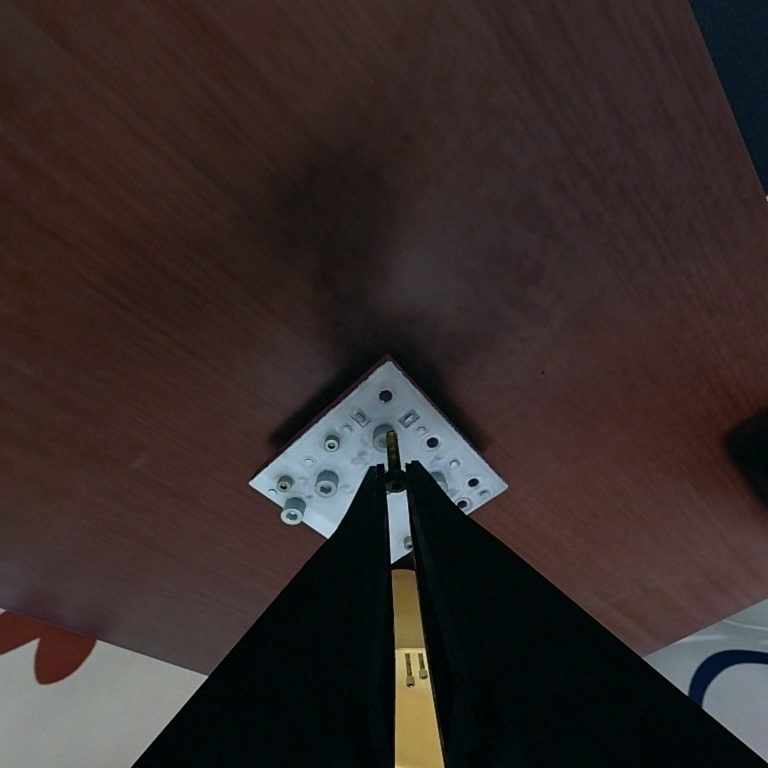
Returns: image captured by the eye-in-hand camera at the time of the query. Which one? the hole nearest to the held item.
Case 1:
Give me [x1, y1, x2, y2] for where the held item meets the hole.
[310, 340, 480, 510]
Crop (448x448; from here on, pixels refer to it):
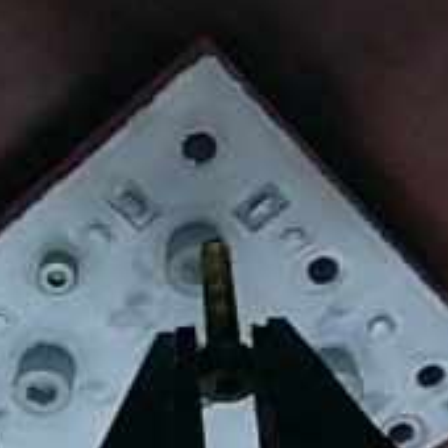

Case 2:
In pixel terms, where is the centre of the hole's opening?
(199, 148)

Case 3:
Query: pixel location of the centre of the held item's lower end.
(213, 246)

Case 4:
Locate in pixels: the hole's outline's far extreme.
(201, 163)

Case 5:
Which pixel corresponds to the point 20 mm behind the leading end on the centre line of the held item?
(224, 356)

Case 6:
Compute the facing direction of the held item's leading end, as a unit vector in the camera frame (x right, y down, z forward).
[-0.05, -0.59, 0.80]

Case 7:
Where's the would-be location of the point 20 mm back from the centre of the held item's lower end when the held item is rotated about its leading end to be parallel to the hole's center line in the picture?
(224, 330)

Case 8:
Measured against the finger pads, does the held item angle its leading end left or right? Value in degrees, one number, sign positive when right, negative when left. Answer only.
-1

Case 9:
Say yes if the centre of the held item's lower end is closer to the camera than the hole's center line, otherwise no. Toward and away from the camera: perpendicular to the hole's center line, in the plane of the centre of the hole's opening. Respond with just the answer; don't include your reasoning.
no

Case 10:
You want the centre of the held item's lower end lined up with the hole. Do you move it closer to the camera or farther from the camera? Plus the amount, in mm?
closer, 3.3 mm

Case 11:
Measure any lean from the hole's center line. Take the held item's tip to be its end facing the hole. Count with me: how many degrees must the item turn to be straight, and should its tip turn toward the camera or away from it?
14 degrees, away from the camera.

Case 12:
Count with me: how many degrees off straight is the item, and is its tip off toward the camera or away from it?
14 degrees, toward the camera.

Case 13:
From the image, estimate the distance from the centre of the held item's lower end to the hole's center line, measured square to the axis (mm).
3.3 mm
